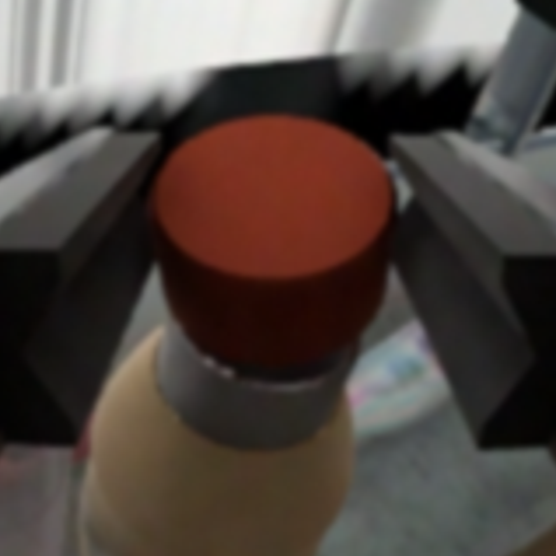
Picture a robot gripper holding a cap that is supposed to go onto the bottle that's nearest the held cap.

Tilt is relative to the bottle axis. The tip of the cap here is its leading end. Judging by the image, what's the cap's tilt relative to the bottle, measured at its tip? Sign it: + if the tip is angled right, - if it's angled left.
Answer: 12.3°
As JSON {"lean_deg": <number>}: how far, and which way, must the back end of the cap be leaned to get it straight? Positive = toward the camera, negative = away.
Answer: {"lean_deg": -8.4}
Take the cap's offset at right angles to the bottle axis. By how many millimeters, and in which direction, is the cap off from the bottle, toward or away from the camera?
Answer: 3.8 mm away from the camera
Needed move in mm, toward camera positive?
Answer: 3.8 mm
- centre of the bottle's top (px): (269, 312)
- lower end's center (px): (274, 271)
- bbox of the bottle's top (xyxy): [168, 243, 365, 394]
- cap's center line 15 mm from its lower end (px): (273, 210)
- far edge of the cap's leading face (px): (297, 194)
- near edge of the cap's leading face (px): (246, 363)
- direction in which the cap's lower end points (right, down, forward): [0.03, 0.64, 0.77]
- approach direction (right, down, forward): [-0.21, 0.69, 0.69]
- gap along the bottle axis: 6.3 mm
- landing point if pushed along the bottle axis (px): (266, 295)
